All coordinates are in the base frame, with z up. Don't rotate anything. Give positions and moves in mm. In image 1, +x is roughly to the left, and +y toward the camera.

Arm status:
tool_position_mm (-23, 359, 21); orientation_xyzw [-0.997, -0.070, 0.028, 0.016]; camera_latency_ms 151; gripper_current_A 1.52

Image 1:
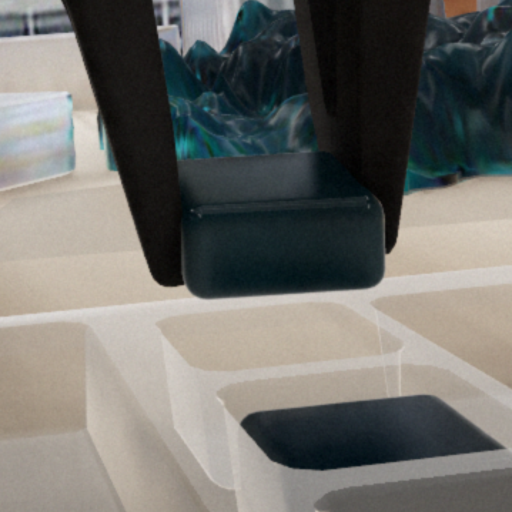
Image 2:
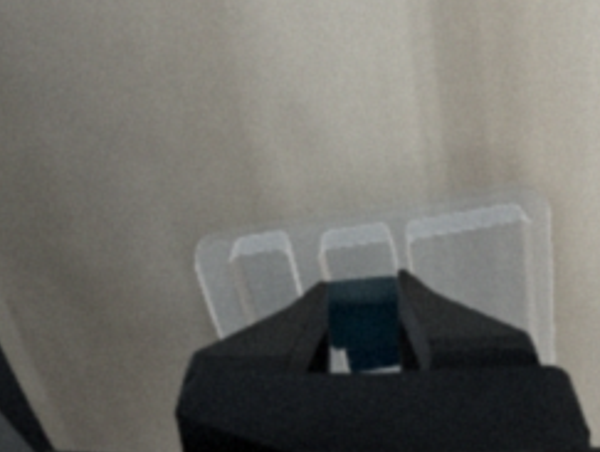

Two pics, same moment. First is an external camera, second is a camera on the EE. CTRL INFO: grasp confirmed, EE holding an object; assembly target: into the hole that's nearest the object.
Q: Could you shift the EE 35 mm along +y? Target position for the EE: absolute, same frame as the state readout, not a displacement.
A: (-23, 394, 21)
